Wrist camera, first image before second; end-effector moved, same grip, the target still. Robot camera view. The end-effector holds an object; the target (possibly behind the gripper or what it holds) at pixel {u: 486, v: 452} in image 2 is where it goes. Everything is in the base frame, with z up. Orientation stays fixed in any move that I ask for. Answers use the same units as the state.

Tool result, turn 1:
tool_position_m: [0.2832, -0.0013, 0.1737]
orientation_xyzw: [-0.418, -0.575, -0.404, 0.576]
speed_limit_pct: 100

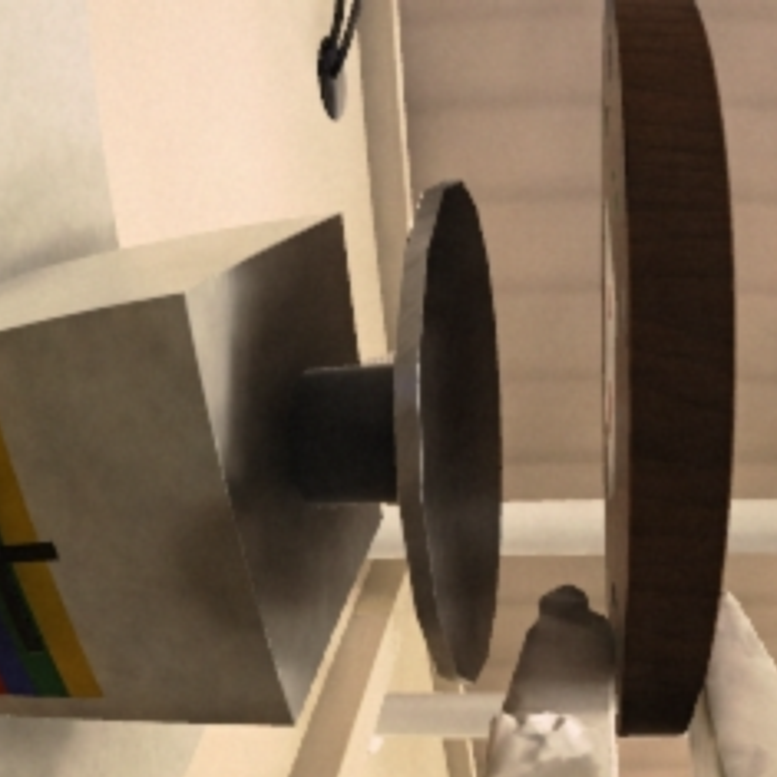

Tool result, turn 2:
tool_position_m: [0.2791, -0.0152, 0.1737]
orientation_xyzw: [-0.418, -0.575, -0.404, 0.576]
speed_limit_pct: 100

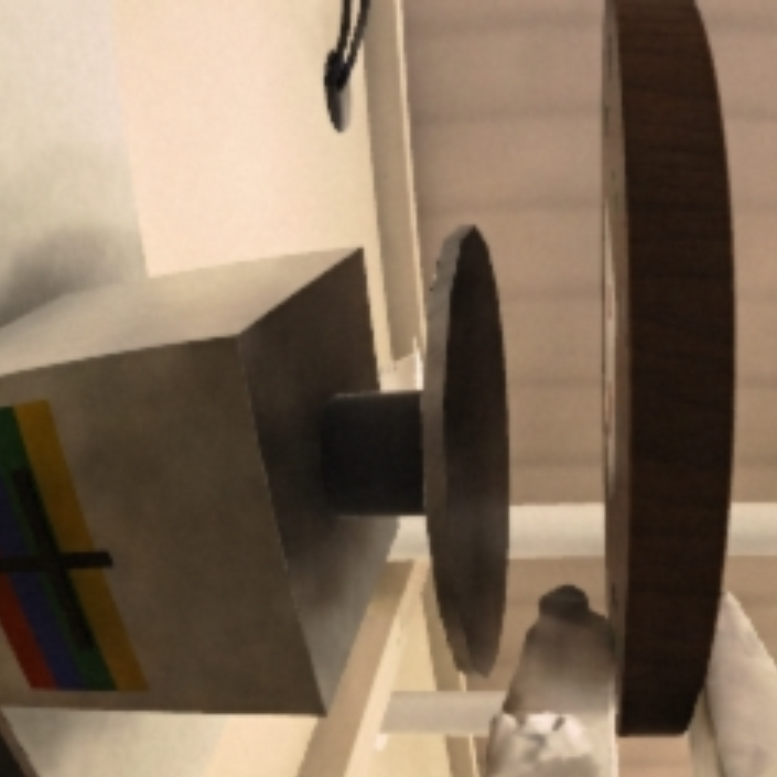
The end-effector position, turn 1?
[0.2832, -0.0013, 0.1737]
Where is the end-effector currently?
[0.2791, -0.0152, 0.1737]
